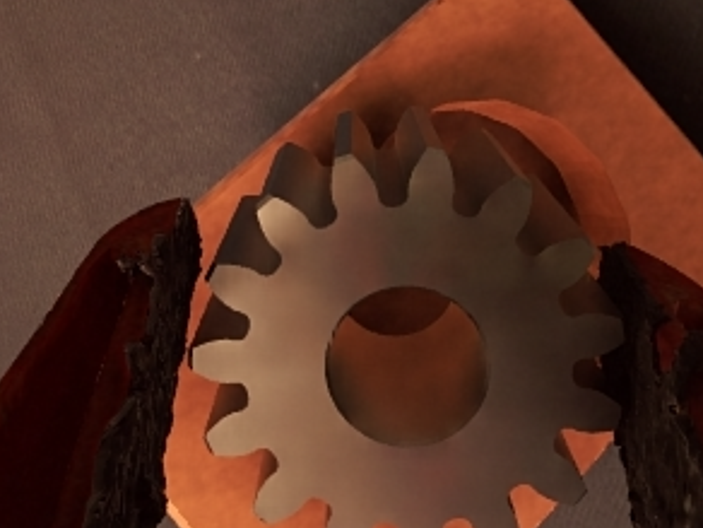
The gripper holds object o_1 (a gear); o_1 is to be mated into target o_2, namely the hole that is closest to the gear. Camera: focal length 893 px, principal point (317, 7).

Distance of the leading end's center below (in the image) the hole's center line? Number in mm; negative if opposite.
+5.3
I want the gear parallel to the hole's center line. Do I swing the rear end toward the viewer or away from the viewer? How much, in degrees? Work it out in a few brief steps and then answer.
Leading end at (394, 274)
20 mm back along its center line: (404, 344)
If it were straight, that would be at (447, 291)
The difference has a component of 29.1 px toward the viewer
At about 9.46 px/mm, that's 29.1 / 9.46 = 3.1 mm
Its rear end leans asin(3.1 / 20) = 9° that way, so its leading end points away from the viewer
Final answer: Away, 9°
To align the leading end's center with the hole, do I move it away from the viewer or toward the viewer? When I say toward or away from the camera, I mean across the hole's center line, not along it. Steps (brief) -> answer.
Leading end at (394, 274), hole at (491, 253)
Gap along the axis ≈ 11.4 mm
Pushed straight in, it lands at (372, 267)
Its miss has a component of 115.0 px toward the viewer
Scale that way ≈ 6.99 px/mm
Offset = 115.0 / 6.99 = 16.5 mm
Final answer: Away
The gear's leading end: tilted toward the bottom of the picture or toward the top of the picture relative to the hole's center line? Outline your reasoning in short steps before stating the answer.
Leading end at (394, 274)
20 mm back along its center line: (404, 344)
If it were straight, that would be at (447, 291)
The difference has a component of 61.7 px toward the bottom of the picture
At about 10.27 px/mm, that's 61.7 / 10.27 = 6.0 mm
Its rear end leans asin(6.0 / 20) = 17° that way, so its leading end points toward the top of the picture
Final answer: Up
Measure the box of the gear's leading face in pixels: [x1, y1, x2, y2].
[226, 106, 565, 440]
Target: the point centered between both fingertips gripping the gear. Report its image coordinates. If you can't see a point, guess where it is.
(400, 272)
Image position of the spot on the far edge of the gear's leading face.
(560, 320)
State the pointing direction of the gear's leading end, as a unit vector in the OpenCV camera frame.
[0.04, -0.06, 1.00]
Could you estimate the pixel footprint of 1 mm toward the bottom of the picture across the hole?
7.3
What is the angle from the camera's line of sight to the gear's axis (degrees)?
20°
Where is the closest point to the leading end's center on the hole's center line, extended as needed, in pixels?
(524, 259)
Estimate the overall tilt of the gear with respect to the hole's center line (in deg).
20°
